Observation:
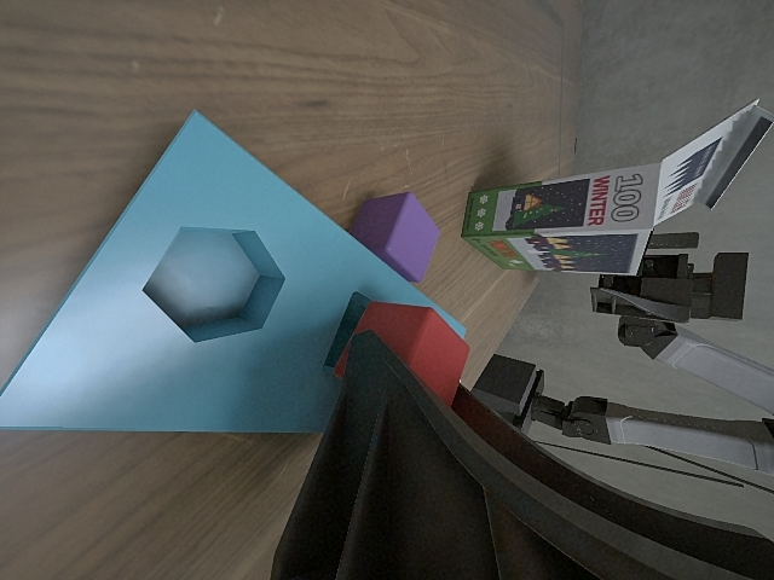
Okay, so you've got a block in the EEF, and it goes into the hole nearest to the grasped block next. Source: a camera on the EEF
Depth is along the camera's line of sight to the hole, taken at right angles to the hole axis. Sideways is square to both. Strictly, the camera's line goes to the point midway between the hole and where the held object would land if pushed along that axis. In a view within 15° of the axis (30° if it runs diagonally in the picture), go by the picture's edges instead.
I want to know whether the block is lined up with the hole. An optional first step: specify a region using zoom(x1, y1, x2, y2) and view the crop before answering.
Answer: zoom(300, 240, 540, 480)
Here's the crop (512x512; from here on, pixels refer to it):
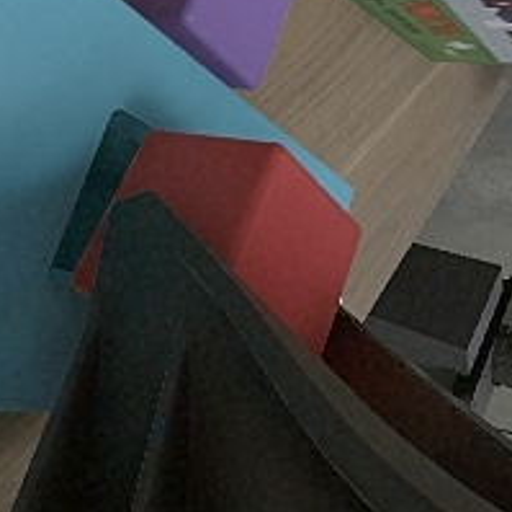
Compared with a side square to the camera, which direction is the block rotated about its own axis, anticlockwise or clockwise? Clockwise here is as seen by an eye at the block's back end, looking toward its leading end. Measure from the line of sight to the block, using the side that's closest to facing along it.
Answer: clockwise
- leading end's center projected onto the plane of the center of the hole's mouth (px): [149, 231]
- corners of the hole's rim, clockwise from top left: [114, 105], [212, 163], [161, 308], [44, 281]
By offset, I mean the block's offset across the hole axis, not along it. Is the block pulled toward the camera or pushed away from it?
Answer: pushed
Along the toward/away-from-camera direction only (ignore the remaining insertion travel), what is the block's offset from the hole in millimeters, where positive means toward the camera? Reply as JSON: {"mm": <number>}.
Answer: {"mm": -5.5}
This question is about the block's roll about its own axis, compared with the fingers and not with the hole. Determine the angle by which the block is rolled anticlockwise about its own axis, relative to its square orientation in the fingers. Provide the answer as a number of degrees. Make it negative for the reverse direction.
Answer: -9
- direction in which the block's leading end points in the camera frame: [-0.69, -0.04, 0.72]
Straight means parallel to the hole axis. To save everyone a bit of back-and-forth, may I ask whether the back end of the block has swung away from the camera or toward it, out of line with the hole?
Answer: Toward
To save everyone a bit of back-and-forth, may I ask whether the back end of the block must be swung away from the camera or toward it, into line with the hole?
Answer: Away
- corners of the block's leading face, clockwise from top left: [147, 125], [235, 200], [175, 339], [64, 283]
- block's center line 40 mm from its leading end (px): [291, 277]
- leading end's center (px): [161, 236]
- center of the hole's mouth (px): [140, 214]
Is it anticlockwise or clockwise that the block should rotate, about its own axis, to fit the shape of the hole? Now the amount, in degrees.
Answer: anticlockwise, 9°
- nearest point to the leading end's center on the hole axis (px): [152, 218]
